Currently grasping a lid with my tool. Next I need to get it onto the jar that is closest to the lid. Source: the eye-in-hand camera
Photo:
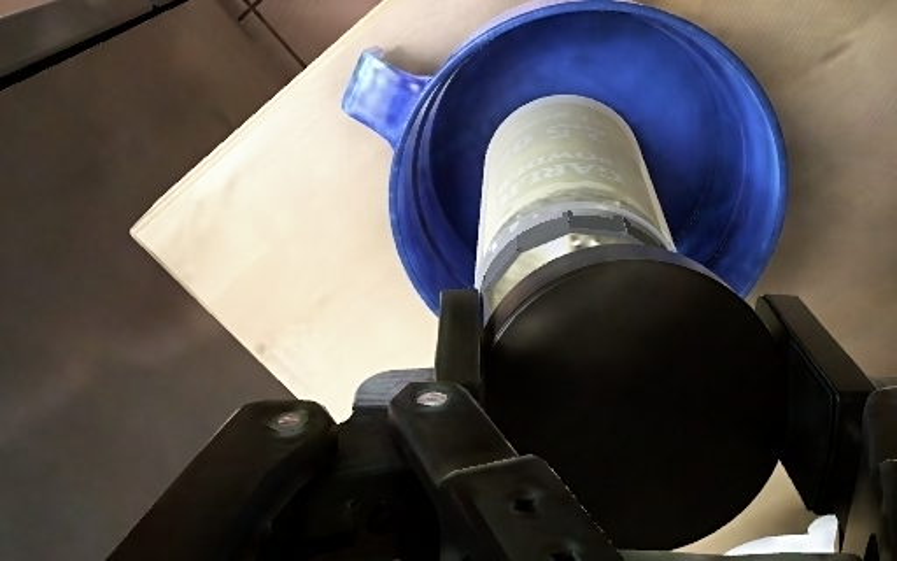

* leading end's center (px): (618, 386)
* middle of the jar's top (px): (583, 324)
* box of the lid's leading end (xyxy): [471, 243, 766, 519]
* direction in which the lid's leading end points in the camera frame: [0.00, -0.22, 0.97]
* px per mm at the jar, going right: 4.6
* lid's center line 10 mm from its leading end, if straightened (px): (625, 417)
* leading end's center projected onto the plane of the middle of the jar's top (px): (597, 289)
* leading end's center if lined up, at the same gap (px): (601, 427)
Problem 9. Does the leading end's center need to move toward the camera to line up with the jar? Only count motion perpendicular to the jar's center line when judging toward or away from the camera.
no
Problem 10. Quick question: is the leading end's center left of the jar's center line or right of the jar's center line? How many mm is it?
right, 4.4 mm
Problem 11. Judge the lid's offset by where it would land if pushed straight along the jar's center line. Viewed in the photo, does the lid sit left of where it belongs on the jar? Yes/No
No
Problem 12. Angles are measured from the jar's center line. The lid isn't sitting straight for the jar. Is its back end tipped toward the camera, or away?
Toward
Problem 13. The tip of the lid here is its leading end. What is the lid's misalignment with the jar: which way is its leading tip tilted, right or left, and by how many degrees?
Left, 6 degrees
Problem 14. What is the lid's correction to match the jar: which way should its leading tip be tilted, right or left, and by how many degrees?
Right, 6 degrees
